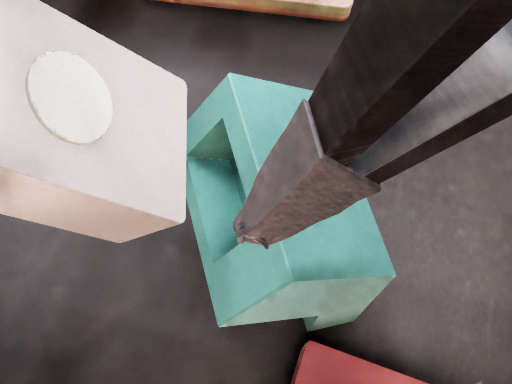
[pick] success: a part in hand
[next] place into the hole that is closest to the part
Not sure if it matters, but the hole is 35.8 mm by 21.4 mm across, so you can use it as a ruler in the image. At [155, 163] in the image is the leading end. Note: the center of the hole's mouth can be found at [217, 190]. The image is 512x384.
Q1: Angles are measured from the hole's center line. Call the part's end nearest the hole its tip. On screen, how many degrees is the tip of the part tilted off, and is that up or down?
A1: 13°, down
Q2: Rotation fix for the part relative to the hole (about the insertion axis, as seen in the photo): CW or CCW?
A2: CCW
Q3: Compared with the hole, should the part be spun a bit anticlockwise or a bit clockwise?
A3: anticlockwise
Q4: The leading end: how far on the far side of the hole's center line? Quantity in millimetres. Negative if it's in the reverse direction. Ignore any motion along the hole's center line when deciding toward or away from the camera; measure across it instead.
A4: -16
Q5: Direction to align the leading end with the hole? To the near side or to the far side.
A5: Far side
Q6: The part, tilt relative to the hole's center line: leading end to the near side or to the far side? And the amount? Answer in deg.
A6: Far side, 9°
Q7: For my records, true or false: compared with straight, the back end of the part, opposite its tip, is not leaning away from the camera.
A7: True
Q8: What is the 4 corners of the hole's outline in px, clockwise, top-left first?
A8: [222, 117], [255, 231], [213, 263], [185, 156]
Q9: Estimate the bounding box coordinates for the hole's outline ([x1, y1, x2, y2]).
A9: [185, 117, 255, 263]
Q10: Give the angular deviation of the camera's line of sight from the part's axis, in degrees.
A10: 54°
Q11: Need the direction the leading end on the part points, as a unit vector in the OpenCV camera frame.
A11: [0.64, 0.26, 0.73]
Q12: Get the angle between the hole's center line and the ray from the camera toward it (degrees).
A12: 55°
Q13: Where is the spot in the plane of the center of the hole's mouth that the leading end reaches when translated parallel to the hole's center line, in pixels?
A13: [253, 171]
